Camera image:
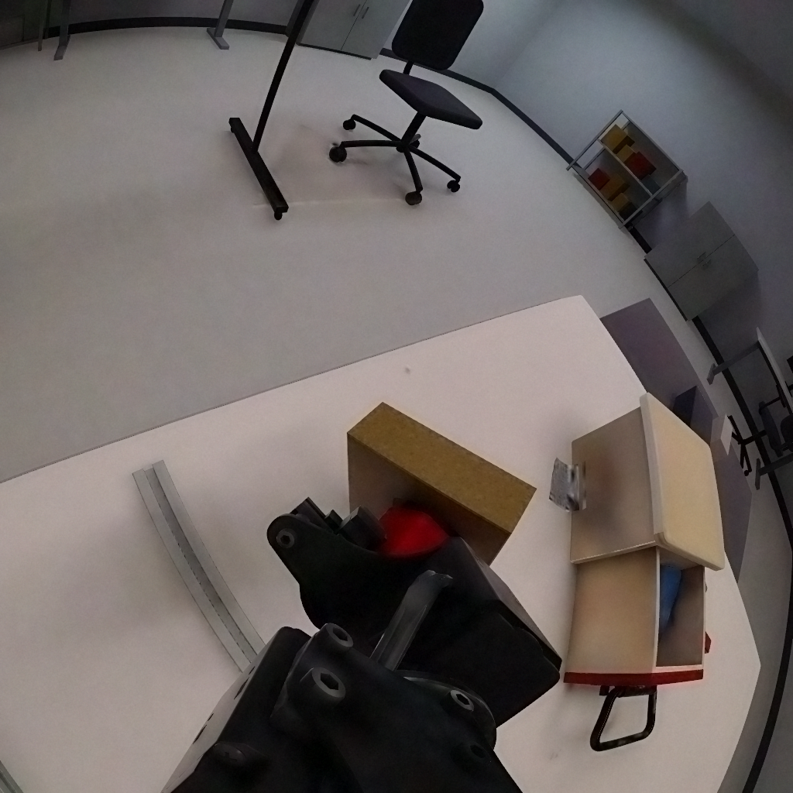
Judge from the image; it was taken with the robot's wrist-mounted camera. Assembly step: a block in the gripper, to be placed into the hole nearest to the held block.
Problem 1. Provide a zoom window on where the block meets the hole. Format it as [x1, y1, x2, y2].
[370, 470, 510, 610]
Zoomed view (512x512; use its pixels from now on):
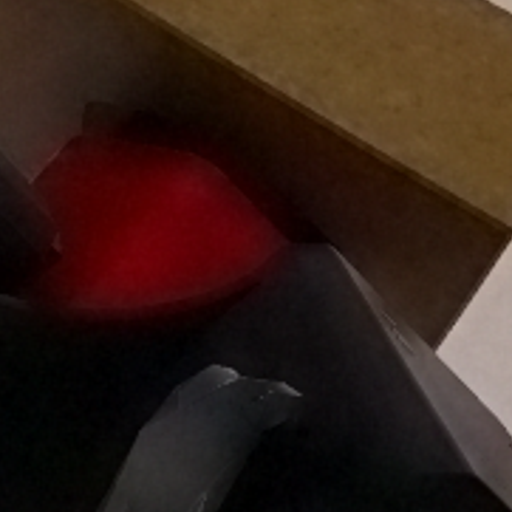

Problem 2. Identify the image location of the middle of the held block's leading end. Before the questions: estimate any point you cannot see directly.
[185, 244]

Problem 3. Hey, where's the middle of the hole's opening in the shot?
[202, 222]

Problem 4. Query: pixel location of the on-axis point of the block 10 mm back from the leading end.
[144, 296]

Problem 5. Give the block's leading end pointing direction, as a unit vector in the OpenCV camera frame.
[0.56, -0.47, 0.68]

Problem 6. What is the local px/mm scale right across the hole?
7.3

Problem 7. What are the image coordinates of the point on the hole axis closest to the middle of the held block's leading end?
[178, 251]

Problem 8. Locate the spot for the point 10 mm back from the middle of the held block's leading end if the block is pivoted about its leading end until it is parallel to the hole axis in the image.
[141, 298]

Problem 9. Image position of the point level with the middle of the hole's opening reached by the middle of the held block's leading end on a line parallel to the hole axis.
[208, 214]

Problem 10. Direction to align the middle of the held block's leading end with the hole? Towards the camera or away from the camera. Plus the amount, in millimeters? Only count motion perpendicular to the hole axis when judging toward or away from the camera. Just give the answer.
3.1 mm away

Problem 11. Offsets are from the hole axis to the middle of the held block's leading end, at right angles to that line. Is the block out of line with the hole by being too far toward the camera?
Yes

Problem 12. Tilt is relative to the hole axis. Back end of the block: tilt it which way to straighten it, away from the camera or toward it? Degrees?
Away from the camera, 4.6°

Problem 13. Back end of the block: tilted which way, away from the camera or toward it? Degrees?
Toward the camera, 4.6°

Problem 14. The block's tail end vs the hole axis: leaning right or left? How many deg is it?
0.9 degrees right
